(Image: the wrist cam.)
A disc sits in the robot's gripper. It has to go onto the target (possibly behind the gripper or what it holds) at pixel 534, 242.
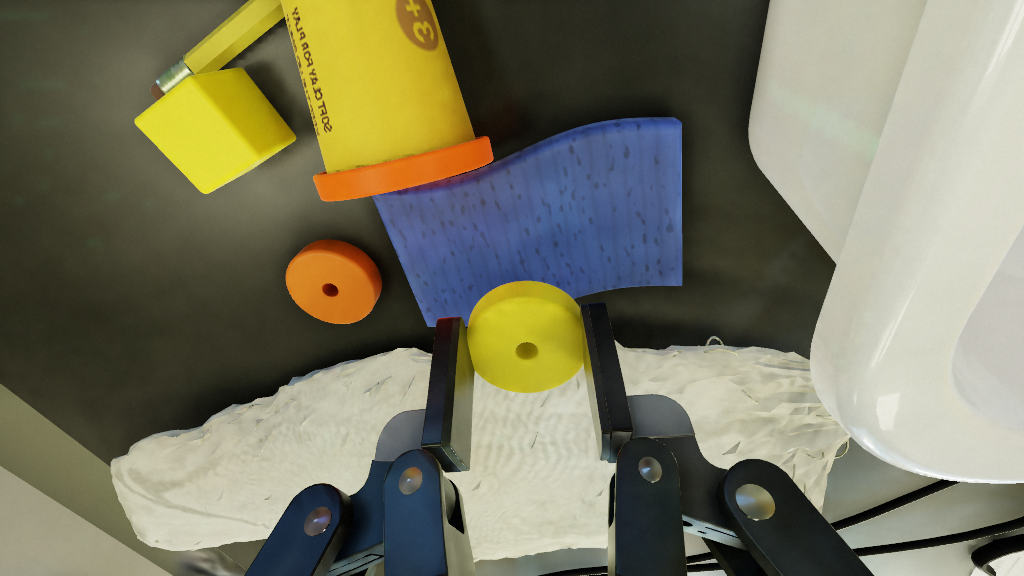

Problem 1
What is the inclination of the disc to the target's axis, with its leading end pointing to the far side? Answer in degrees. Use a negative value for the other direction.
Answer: 1
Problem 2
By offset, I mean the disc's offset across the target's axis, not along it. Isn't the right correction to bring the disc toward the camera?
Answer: Yes
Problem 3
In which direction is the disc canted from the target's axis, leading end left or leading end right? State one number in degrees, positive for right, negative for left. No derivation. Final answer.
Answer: -1
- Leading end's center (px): [526, 328]
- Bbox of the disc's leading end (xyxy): [468, 278, 584, 370]
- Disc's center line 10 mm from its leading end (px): [526, 349]
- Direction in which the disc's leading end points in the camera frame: [0.02, -0.54, 0.84]
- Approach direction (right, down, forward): [0.03, -0.55, 0.84]
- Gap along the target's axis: 35.4 mm
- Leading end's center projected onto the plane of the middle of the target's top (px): [527, 270]
